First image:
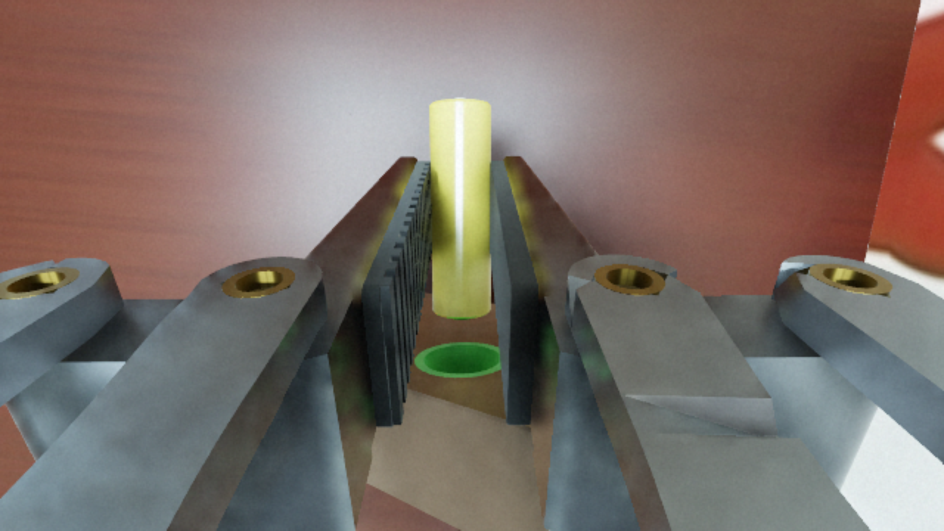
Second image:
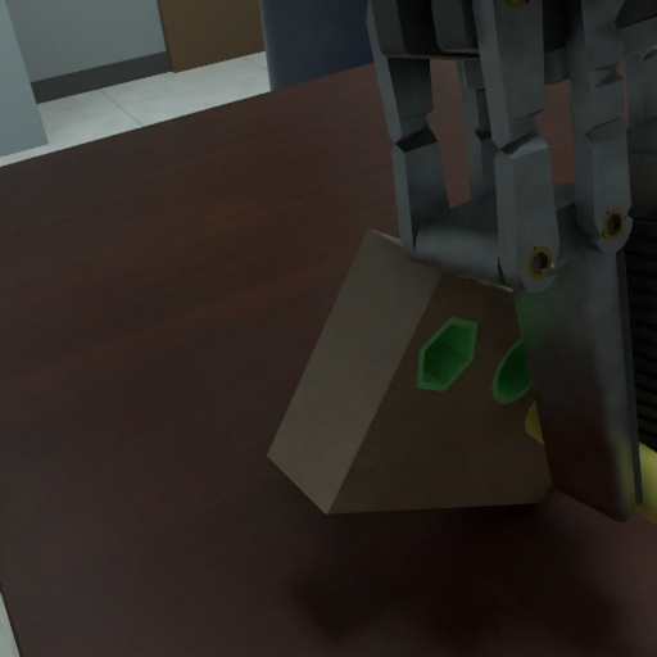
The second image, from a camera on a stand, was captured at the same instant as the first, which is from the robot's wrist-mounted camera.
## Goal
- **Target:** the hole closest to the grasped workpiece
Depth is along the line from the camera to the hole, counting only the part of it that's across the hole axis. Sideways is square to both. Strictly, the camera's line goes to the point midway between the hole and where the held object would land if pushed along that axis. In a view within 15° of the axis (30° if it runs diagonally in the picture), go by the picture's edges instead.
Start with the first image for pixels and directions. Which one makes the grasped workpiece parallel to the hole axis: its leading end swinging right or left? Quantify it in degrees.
1.1° right
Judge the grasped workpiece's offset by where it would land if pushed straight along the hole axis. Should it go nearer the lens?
Yes
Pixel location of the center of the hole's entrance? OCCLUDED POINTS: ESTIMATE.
(462, 358)
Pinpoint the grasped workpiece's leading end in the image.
(461, 317)
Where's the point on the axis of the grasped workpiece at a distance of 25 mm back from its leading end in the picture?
(461, 214)
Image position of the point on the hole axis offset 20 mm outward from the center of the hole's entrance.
(459, 271)
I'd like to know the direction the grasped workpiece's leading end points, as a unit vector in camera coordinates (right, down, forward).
[0.00, 0.98, 0.17]
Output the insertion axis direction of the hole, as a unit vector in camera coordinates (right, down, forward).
[0.02, 0.98, 0.18]
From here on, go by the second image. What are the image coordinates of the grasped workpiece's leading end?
(538, 408)
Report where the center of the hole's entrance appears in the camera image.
(520, 368)
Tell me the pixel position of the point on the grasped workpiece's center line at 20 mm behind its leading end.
(600, 450)
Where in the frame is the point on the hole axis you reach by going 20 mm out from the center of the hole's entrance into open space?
(582, 406)
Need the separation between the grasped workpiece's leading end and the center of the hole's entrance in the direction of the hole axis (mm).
7
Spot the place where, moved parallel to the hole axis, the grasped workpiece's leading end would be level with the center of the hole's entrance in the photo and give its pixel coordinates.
(518, 395)
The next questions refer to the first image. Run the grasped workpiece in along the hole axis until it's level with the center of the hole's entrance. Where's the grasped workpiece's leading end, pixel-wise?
(462, 344)
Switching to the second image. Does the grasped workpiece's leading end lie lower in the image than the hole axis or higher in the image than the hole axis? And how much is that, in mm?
6 mm lower
